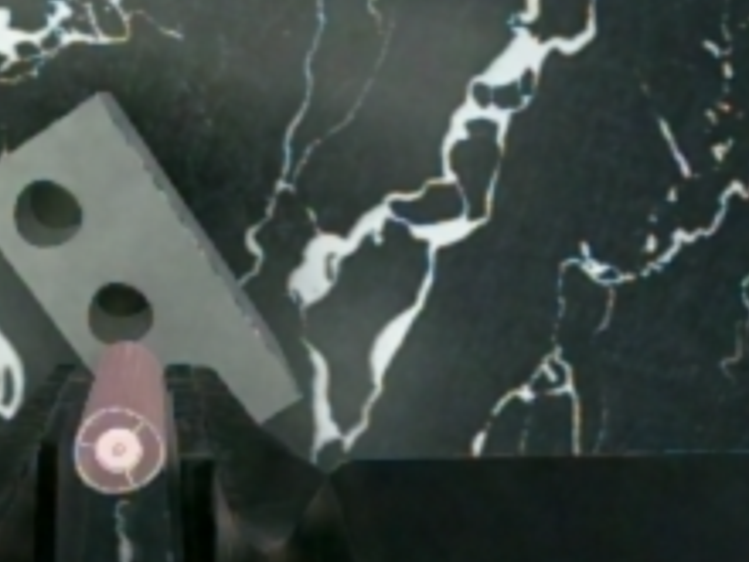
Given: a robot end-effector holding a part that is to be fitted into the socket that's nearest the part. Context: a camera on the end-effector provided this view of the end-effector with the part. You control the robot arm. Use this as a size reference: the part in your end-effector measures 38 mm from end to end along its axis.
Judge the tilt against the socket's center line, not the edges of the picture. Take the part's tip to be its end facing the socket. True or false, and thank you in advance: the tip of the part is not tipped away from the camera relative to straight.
False
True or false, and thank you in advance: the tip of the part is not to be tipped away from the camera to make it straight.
True
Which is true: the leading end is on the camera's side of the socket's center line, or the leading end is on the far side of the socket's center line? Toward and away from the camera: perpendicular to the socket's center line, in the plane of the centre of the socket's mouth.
far side
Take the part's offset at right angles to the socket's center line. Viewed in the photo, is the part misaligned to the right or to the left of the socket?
Right
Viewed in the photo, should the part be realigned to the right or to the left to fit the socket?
Left
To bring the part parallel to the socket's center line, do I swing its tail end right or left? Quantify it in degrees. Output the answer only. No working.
right, 1 degree
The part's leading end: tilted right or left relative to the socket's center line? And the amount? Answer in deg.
right, 1 degree
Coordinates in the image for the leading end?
(128, 373)
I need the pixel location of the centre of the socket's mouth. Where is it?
(119, 315)
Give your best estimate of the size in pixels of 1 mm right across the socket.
4.7
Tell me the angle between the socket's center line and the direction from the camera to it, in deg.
16 degrees
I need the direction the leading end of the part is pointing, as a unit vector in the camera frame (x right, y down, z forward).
[-0.05, -0.17, 0.98]
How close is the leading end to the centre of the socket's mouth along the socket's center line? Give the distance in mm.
Unclear at this size: probably 13 to 32 mm. A closer look would settle it.
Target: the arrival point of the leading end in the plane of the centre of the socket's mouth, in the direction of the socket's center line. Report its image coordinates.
(133, 327)
